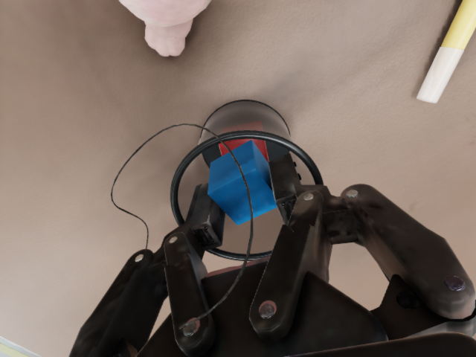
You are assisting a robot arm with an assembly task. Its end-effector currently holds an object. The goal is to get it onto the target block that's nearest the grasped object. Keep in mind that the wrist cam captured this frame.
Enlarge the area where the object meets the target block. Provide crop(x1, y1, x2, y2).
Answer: crop(170, 100, 300, 230)
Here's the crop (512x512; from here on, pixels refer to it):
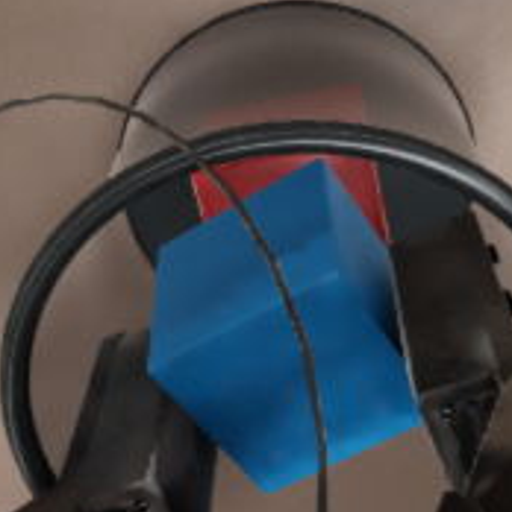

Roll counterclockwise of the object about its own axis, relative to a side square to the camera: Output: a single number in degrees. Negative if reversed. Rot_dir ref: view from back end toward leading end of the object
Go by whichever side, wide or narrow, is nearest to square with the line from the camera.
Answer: 28

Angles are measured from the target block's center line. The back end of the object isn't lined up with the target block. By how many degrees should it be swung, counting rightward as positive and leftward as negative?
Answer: -3°

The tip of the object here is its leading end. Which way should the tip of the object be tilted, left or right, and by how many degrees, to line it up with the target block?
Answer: Right, 3 degrees

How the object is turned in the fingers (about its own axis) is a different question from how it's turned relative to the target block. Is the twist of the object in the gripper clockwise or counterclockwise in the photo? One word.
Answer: counterclockwise

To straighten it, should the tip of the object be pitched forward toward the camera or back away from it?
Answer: The tip should be pitched back away from the camera.

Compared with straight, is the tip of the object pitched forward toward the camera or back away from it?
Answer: The tip is pitched forward toward the camera.

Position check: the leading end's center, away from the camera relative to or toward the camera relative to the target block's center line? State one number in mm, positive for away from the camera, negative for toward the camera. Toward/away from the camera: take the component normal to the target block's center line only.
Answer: -0.4

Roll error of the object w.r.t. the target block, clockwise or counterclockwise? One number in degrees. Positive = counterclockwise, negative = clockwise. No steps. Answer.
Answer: 20

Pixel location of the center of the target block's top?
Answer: (297, 234)

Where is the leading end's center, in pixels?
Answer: (288, 267)

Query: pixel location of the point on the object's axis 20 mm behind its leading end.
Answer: (294, 335)

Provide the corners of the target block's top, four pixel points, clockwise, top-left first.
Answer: (188, 171), (369, 133), (400, 294), (232, 326)

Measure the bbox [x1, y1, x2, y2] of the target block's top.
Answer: [188, 133, 400, 326]

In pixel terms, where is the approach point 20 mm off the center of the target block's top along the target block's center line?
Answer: (297, 281)

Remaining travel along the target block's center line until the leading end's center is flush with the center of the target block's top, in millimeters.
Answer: 15.1 mm

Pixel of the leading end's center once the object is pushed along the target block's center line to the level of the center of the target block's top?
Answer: (289, 233)

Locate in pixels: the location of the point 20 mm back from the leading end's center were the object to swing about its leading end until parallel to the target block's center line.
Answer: (288, 321)
